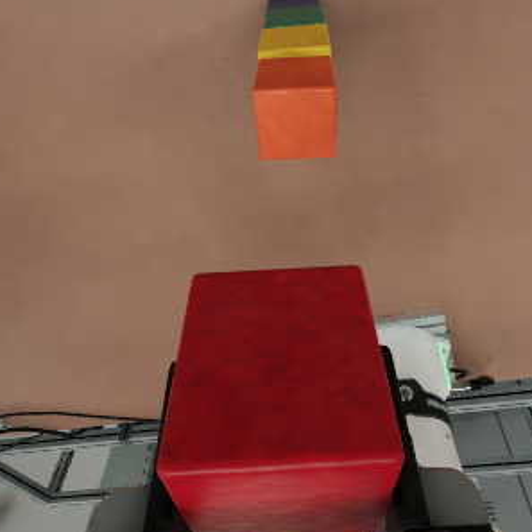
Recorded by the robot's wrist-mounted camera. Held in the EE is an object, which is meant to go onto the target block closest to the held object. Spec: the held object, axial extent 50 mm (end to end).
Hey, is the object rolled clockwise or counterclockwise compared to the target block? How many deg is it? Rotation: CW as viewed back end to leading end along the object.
1° clockwise

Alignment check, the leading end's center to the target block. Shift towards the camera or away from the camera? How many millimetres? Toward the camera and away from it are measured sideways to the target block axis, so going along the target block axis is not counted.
16.1 mm away

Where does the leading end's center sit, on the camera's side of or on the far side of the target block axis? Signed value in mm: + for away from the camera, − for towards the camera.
-16.1

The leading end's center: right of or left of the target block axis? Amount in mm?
5.3 mm left

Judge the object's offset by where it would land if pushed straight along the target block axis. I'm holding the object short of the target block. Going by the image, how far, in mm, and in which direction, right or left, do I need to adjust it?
5.3 mm, right

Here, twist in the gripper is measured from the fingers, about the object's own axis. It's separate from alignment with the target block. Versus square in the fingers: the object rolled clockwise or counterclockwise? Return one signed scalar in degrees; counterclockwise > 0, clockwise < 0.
-2
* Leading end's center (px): [280, 317]
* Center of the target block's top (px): [296, 126]
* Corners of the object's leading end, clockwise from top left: [191, 270], [361, 261], [352, 354], [215, 361]
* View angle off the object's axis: 55°
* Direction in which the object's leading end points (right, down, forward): [-0.03, -0.59, 0.80]
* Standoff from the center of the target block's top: 146.1 mm
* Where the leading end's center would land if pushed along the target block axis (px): [287, 103]
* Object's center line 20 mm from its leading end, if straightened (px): [278, 379]
